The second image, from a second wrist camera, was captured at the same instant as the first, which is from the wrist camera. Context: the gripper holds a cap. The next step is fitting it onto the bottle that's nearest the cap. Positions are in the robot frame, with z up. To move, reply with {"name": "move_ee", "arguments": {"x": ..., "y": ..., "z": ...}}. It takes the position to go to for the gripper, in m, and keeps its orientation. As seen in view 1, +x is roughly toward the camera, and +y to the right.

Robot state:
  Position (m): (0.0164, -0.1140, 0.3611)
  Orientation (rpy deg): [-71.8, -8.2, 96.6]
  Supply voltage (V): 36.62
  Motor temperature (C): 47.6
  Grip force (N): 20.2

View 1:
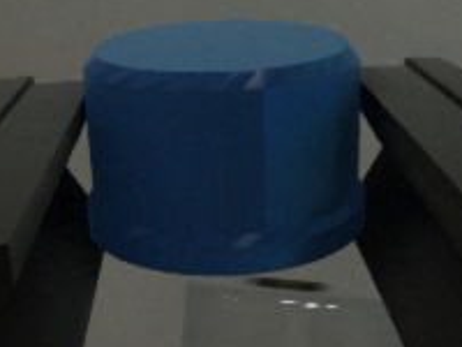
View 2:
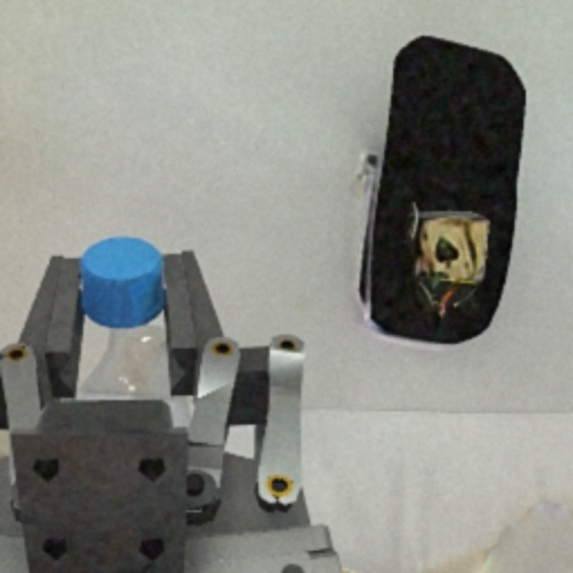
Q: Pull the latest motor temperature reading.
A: 47.6 C

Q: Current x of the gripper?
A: 0.0164 m
